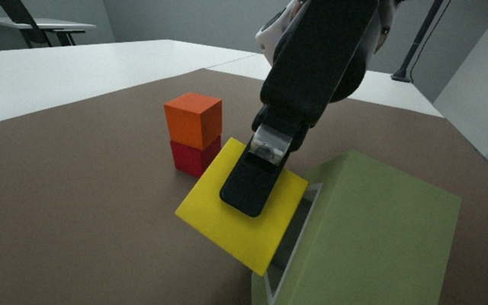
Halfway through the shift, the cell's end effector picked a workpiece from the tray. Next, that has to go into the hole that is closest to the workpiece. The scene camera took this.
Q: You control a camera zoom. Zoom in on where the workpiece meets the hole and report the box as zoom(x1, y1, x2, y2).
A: zoom(130, 75, 360, 305)
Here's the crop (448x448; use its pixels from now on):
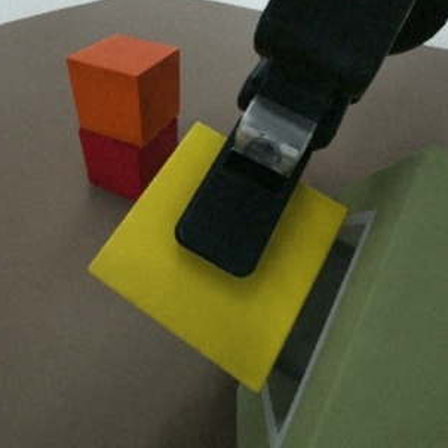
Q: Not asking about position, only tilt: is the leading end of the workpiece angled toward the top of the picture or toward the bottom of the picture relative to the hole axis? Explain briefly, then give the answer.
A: Leading end at [288, 293]
30 mm back along its center line: [206, 239]
If it were straight, that would be at [202, 246]
The difference has a component of 7.9 px toward the top of the picture
At about 3.25 px/mm, that's 7.9 / 3.25 = 2.4 mm
Its back end leans asin(2.4 / 30) = 5° that way, so its leading end points toward the bottom of the picture
Final answer: down
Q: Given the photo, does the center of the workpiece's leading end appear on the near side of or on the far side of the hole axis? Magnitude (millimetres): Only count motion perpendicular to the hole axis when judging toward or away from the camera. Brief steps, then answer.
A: Leading end at [288, 293], hole at [304, 304]
Gap along the axis ≈ 5.3 mm
Pushed straight in, it lands at [305, 302]
Its miss has a component of 0.4 px to the far side
Scale that way ≈ 0.8 px/mm
Offset = 0.4 / 0.8 = 0.5 mm
Final answer: far side, 0.5 mm
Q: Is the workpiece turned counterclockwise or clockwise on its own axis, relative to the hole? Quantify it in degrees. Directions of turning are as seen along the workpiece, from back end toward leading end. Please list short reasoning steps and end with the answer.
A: Across its leading end, its midline runs from [248, 373] to [323, 225]
Matched to the hole, that would run from [247, 369] to [326, 224]
So it's rolled about 9° counterclockwise
Final answer: counterclockwise, 9°
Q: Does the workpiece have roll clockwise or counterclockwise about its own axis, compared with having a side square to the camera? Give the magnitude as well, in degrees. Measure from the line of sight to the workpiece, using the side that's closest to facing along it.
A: counterclockwise, 6°
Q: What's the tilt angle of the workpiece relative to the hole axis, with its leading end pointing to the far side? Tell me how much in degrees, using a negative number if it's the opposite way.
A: 0
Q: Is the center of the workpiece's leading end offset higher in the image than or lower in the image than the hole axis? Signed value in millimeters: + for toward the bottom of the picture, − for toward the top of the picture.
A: -0.4
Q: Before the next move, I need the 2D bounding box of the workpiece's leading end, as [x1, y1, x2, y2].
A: [241, 209, 351, 396]
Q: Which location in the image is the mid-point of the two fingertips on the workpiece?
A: [205, 273]
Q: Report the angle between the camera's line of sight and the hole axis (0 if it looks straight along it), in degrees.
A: 77°
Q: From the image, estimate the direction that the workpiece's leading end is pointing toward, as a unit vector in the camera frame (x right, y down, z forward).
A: [0.85, 0.50, -0.18]
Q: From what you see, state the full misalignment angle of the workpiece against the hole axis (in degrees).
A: 5°
